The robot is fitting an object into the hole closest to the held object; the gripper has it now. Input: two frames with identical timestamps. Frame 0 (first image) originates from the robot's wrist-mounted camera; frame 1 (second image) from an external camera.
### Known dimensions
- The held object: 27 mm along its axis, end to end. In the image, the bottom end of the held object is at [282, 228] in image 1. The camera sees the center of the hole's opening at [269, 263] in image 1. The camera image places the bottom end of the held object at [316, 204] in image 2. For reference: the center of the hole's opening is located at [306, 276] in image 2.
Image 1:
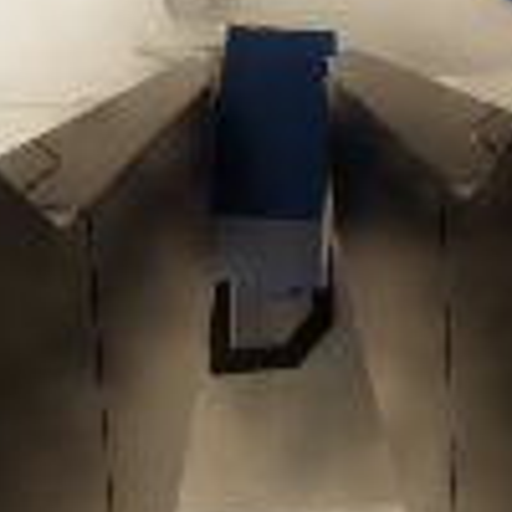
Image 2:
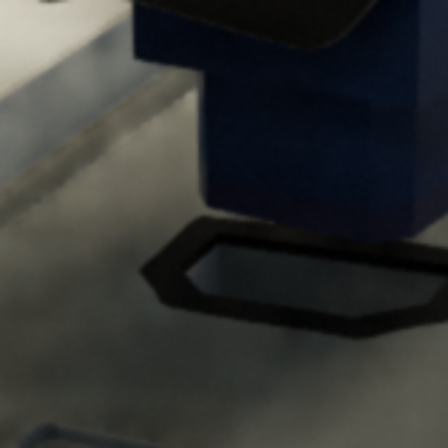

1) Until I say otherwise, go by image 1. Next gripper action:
Move the object 2.0 mm left and 1.5 mm toward the camera. Then guide it straight in.
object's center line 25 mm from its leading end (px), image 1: [273, 124]
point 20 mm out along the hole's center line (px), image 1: [262, 193]
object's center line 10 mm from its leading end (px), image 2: [318, 61]
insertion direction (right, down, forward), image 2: [0.12, 0.87, 0.48]
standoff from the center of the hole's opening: 6.4 mm
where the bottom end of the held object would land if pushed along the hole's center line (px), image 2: [317, 290]
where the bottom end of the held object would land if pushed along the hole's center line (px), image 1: [283, 248]
